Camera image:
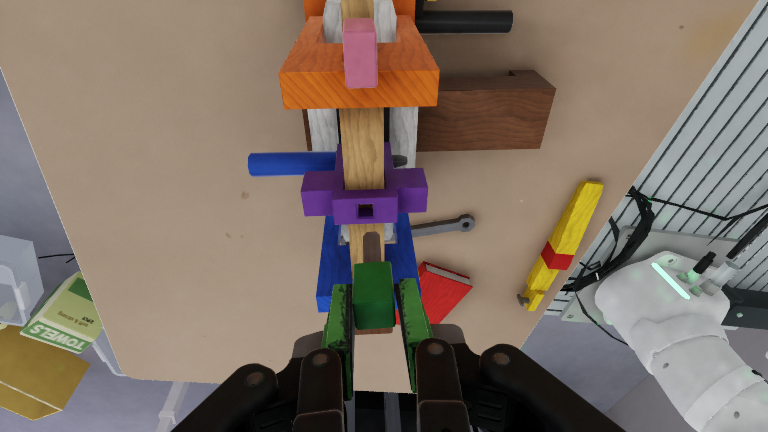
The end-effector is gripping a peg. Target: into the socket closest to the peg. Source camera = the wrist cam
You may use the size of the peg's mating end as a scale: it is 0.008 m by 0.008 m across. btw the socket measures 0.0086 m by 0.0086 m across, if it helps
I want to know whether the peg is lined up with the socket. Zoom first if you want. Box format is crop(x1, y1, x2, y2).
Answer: crop(300, 170, 430, 300)
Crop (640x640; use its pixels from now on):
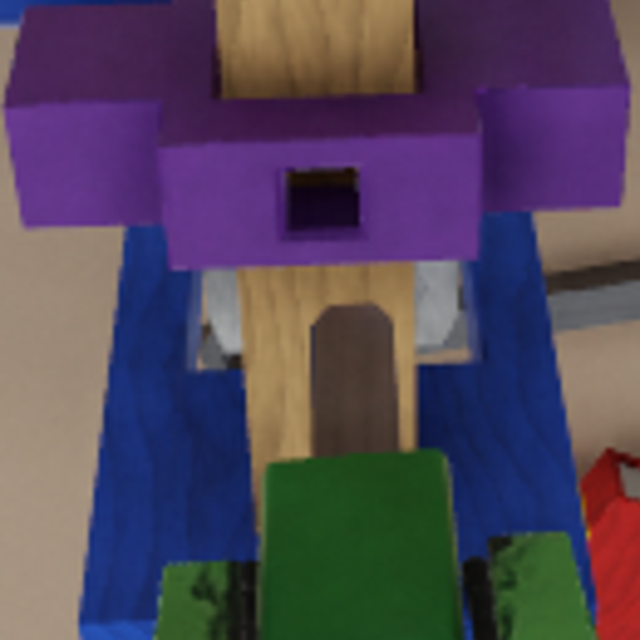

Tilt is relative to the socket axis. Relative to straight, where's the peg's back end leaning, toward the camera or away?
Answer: It's leaning toward the camera.

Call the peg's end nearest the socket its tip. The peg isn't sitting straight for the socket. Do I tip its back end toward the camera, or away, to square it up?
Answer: Away

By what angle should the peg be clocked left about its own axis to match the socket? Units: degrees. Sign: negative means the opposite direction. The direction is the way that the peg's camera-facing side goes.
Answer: -3

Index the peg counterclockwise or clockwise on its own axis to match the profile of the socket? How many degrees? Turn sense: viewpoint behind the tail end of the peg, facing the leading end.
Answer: clockwise, 3°

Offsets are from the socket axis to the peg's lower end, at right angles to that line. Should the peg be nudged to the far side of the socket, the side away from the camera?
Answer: Yes

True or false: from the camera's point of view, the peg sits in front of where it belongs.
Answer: True

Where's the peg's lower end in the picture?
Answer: [353, 322]

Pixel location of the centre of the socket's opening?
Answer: [322, 204]

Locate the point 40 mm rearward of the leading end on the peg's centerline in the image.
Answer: [363, 612]

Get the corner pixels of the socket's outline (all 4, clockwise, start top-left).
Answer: [278, 172], [362, 169], [364, 235], [282, 238]

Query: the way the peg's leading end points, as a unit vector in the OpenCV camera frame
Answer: [-0.05, -0.55, 0.83]

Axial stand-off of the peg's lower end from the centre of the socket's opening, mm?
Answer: 27.3 mm

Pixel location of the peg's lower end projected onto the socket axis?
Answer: [325, 364]

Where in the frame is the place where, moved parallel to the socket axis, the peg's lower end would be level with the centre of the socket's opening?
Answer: [347, 164]

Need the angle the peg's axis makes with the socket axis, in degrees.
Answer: 4°
